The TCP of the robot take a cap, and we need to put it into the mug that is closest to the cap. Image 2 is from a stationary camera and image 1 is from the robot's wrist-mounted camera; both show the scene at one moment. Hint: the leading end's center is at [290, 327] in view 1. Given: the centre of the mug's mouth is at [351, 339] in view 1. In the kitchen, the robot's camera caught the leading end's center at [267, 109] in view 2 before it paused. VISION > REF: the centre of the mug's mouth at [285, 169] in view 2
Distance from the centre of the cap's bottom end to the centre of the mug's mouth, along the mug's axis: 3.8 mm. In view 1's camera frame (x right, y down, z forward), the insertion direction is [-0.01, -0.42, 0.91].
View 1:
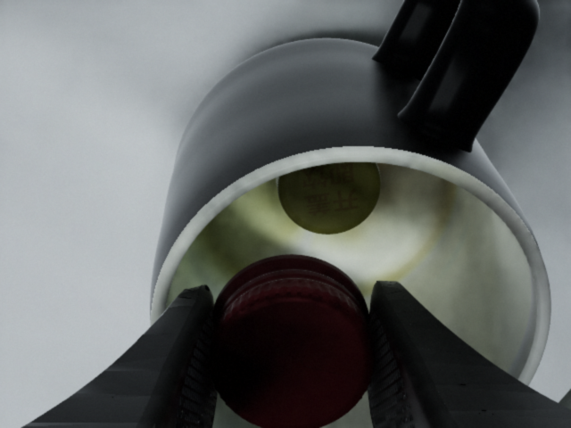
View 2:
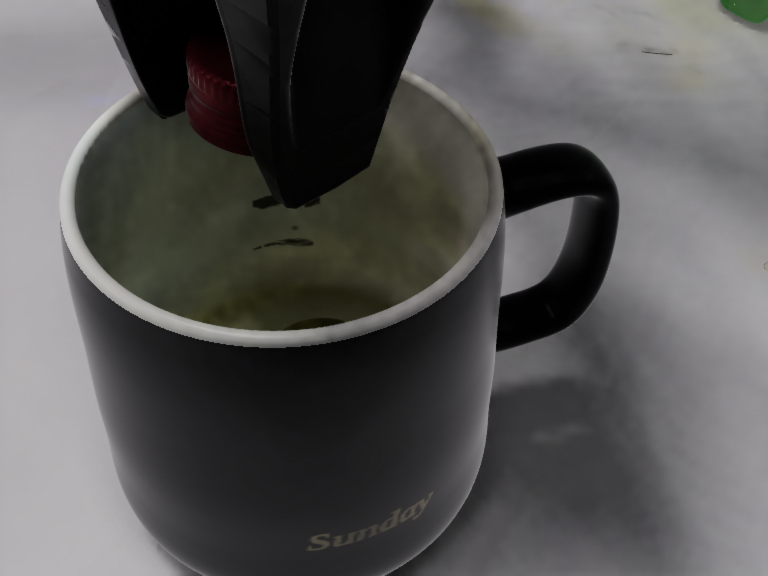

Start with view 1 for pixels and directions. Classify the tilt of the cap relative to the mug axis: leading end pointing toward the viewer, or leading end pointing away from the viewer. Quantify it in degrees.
Away, 5°

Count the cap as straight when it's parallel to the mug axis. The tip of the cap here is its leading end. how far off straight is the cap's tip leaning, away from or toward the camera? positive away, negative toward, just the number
+5°

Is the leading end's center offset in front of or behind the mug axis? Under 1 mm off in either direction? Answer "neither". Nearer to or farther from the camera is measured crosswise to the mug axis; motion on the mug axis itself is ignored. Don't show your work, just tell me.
In front

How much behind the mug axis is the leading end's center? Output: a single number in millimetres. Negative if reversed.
-7.0
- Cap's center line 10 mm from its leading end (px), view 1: [292, 355]
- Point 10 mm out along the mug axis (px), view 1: [357, 371]
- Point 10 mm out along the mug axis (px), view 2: [282, 125]
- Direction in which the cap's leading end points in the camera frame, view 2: [-0.10, 0.70, 0.70]
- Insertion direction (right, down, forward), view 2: [-0.03, 0.67, 0.74]
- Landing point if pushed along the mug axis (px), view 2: [269, 125]
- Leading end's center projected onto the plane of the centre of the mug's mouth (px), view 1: [289, 316]

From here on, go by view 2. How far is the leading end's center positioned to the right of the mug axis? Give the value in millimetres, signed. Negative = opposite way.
-2.5
